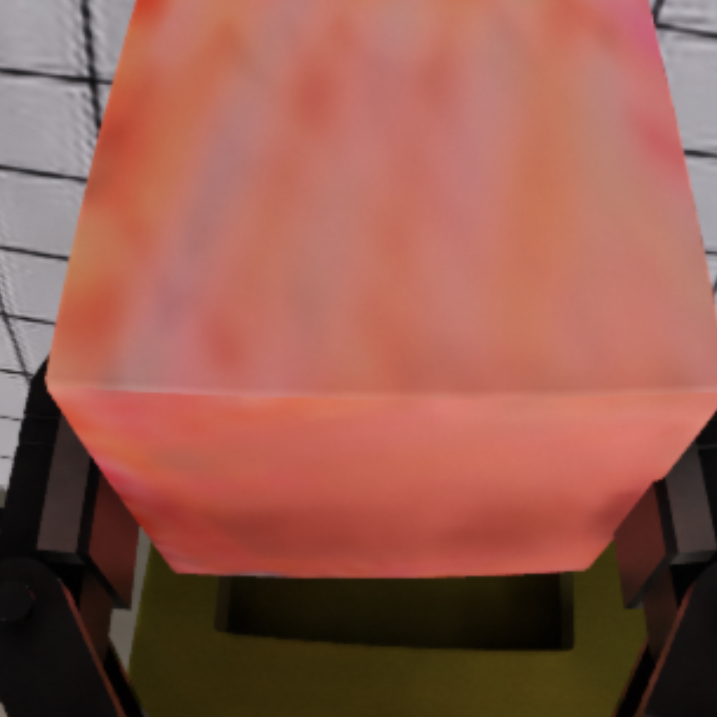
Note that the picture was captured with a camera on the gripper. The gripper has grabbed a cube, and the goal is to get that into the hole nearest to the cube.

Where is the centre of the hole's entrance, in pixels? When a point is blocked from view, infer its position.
(398, 488)
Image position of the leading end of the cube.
(373, 392)
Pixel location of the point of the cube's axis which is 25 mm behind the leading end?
(376, 322)
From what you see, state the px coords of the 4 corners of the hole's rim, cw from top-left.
(250, 343), (561, 361), (581, 650), (202, 630)
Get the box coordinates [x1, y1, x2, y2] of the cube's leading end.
[159, 232, 593, 573]
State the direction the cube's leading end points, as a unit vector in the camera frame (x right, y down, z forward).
[-0.10, 0.65, 0.76]
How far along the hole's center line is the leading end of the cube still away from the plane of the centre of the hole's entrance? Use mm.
37.5 mm
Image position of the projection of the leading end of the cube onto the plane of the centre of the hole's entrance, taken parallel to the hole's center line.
(373, 488)
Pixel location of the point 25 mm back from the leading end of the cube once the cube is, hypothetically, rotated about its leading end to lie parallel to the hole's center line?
(374, 306)
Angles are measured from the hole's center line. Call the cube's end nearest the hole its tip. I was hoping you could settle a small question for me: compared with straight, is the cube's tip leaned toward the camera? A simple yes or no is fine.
No
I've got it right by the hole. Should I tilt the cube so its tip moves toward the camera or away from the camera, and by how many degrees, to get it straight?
Tip toward the camera, 7°
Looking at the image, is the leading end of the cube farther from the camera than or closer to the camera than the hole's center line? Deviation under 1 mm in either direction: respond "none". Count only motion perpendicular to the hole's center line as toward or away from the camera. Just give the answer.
none
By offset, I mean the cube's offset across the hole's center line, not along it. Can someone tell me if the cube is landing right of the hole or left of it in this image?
It's landing left of it.
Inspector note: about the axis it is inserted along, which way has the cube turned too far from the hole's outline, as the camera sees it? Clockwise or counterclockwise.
counterclockwise
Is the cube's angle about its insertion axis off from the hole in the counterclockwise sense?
Yes.
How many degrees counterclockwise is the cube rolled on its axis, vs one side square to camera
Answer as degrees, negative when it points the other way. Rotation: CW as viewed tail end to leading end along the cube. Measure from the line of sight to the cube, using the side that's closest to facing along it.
2
